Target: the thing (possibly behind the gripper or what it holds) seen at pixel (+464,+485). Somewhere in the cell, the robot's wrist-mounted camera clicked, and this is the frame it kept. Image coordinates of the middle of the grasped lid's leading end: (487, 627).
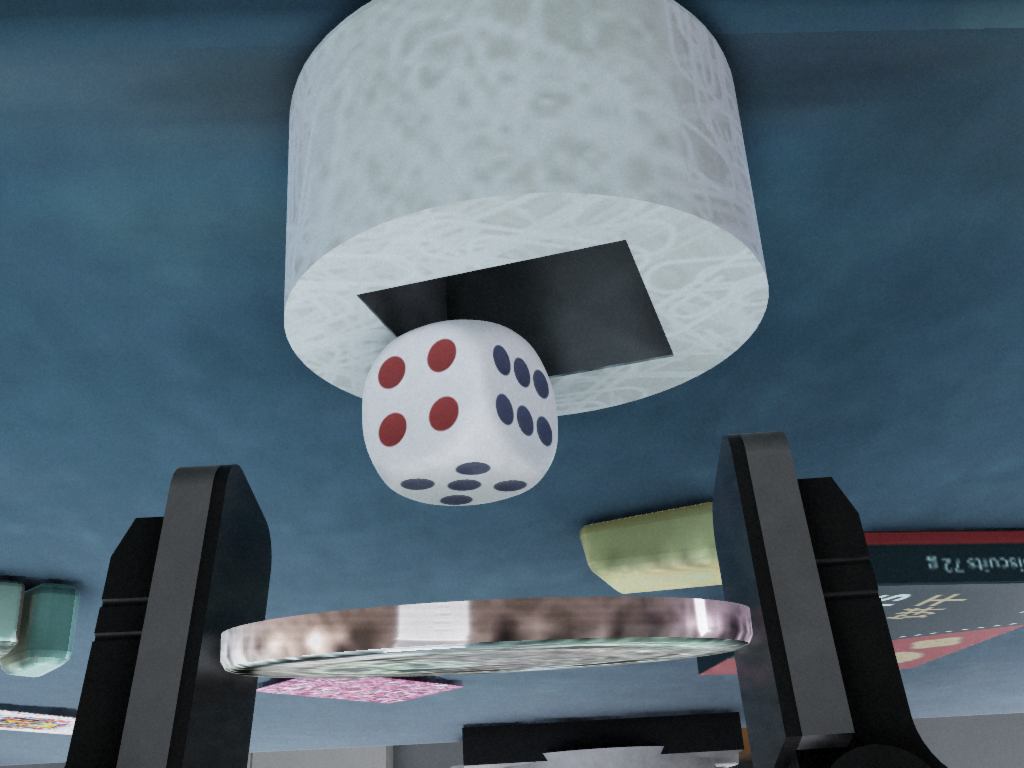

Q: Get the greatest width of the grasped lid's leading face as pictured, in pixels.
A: 528 px
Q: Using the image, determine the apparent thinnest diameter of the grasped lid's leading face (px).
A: 45 px
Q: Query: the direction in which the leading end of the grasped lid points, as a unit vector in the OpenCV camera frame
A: [-0.05, -0.96, 0.29]
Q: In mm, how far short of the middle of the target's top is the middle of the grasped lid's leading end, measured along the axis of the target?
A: 15.0 mm
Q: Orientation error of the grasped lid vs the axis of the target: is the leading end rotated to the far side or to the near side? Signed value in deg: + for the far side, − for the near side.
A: -7.5
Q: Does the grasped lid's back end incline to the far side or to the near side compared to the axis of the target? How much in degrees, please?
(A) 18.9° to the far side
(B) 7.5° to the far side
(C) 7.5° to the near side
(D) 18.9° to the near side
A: B
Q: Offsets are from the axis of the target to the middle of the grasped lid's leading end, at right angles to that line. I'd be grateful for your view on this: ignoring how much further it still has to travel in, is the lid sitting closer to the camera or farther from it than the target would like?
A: farther
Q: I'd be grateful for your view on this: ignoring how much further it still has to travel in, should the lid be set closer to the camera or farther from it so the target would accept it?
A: closer
